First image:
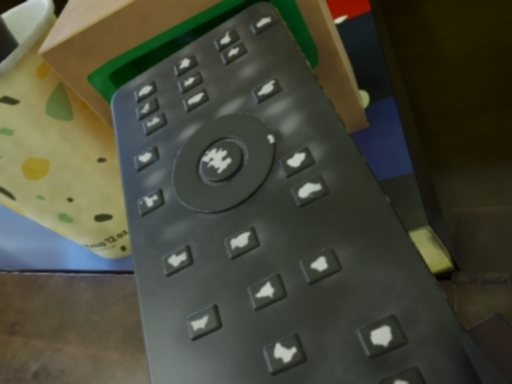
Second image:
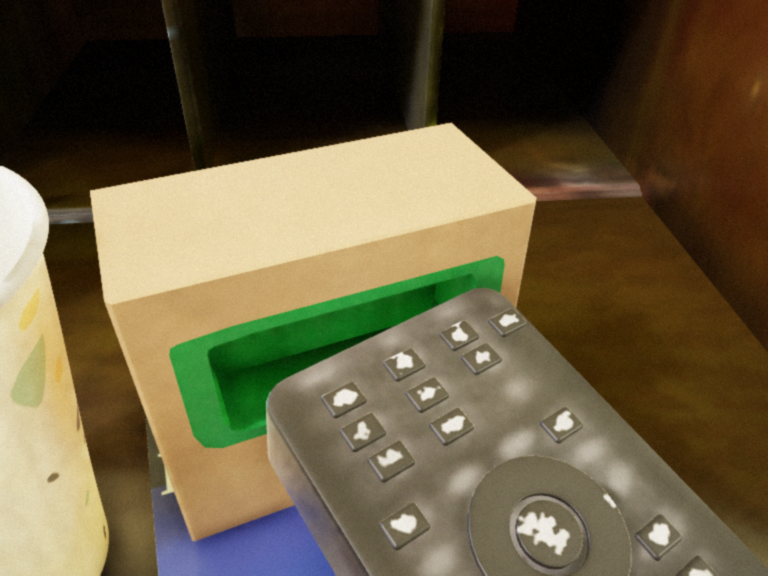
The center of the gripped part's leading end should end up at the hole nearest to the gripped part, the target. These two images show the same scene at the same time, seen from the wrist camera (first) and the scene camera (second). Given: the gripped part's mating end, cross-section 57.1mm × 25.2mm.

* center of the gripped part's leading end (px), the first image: (203, 70)
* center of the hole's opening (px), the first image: (203, 70)
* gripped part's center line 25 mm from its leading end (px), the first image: (222, 123)
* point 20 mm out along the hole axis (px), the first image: (198, 107)
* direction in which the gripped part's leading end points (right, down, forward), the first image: [-0.28, -0.77, 0.58]
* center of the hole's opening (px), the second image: (353, 354)
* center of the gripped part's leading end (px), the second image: (377, 360)
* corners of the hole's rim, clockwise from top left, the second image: (205, 345), (478, 271), (467, 360), (227, 437)
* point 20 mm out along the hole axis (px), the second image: (388, 420)
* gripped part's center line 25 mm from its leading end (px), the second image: (448, 454)
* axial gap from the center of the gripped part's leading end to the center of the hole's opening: 7 mm
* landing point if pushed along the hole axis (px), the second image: (365, 339)
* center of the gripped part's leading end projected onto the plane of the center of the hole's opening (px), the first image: (205, 59)
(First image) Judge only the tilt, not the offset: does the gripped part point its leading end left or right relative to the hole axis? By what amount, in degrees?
left, 16°
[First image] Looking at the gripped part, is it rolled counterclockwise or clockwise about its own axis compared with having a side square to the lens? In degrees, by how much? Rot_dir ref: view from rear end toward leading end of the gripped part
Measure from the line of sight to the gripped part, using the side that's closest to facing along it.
counterclockwise, 15°
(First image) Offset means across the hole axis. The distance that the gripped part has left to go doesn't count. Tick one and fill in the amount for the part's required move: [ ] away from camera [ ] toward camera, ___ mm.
Away from camera, 5 mm
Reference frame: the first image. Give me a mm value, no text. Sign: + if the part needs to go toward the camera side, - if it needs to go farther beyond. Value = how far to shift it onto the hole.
-5
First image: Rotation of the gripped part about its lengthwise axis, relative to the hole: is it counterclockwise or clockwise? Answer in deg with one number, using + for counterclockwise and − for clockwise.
-1
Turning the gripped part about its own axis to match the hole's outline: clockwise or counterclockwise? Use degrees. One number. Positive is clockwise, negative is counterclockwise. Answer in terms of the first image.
-1
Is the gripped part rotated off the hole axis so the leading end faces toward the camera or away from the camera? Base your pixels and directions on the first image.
toward
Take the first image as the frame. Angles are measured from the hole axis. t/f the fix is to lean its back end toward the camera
true
